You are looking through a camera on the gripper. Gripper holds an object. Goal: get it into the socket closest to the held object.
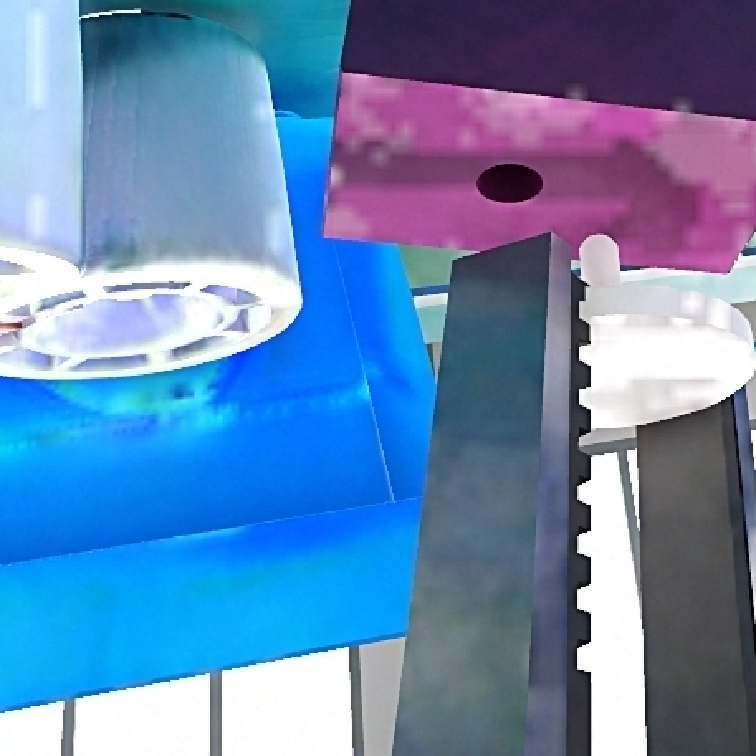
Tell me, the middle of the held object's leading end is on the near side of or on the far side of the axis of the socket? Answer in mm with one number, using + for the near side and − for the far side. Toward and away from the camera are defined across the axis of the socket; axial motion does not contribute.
-10.9
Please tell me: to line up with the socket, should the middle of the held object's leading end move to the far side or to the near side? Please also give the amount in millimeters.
Near side, 10.9 mm
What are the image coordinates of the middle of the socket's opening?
(509, 184)
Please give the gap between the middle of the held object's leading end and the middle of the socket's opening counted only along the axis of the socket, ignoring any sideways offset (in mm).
0.9 mm
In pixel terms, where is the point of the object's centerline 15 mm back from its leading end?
(608, 366)
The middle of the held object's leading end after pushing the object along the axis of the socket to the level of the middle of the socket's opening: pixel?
(597, 233)
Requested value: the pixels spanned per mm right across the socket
8.8
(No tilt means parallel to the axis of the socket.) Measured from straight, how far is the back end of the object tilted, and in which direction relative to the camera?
5°, away from the camera
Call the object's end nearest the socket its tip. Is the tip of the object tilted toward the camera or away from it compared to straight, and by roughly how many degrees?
Toward the camera, 5°
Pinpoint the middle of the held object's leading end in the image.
(597, 240)
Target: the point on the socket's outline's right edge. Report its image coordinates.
(543, 182)
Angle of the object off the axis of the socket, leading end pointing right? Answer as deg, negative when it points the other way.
-1
